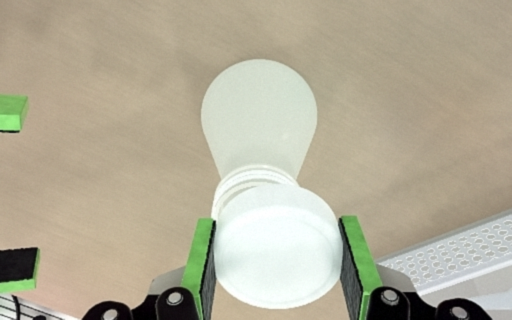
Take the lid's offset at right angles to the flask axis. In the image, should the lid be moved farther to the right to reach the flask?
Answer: No
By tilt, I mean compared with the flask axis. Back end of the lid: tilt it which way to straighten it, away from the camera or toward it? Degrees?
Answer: Toward the camera, 2°
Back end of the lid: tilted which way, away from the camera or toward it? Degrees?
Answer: Away from the camera, 2°
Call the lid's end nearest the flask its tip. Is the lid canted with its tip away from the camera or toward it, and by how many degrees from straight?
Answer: Tip toward the camera, 2°
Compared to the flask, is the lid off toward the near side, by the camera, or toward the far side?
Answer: Toward the near side, 6 mm.
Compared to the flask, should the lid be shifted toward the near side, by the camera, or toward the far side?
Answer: Toward the far side, 6 mm.
